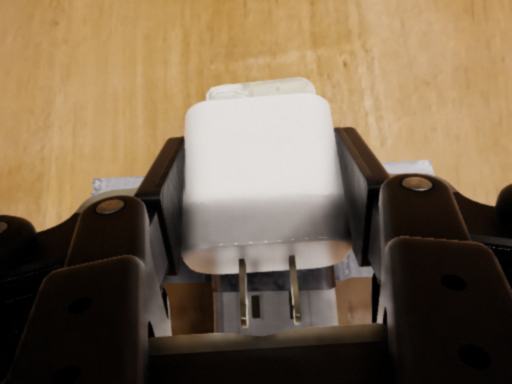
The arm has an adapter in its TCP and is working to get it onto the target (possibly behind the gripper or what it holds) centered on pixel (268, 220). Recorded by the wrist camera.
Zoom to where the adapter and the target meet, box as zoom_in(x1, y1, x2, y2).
zoom_in(160, 90, 410, 340)
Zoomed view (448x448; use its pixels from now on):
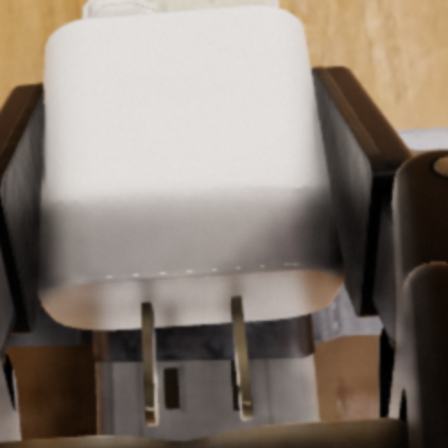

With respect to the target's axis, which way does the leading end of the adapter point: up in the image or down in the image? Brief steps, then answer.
Leading end at [186, 207]
20 mm back along its center line: [181, 155]
If it were straight, that would be at [174, 182]
The difference has a component of 27.4 px up in the image
At about 6.58 px/mm, that's 27.4 / 6.58 = 4.2 mm
Its top leans asin(4.2 / 20) = 12° that way, so its leading end points down in the image
=> down

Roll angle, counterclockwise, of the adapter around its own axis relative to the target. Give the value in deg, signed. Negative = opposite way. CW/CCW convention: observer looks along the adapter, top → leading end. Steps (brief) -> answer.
Across its leading end, its midline runs from [89, 214] to [283, 200]
Matched to the target, that would run from [89, 212] to [283, 203]
So it's rolled about 1° counterclockwise
=> 1

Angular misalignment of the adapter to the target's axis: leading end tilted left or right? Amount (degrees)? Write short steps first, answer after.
Leading end at [186, 207]
20 mm back along its center line: [181, 155]
If it were straight, that would be at [174, 182]
The difference has a component of 6.9 px right
At about 6.75 px/mm, that's 6.9 / 6.75 = 1.0 mm
Its top leans asin(1.0 / 20) = 3° that way, so its leading end points left
=> left, 3 degrees

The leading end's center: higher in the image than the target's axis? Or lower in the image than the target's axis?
higher

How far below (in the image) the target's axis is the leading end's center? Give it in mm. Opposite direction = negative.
-3.0
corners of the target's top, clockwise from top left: [91, 123], [286, 108], [308, 358], [95, 367]
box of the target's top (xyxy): [91, 108, 308, 367]
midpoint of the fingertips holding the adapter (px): [181, 129]
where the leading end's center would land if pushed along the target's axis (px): [191, 219]
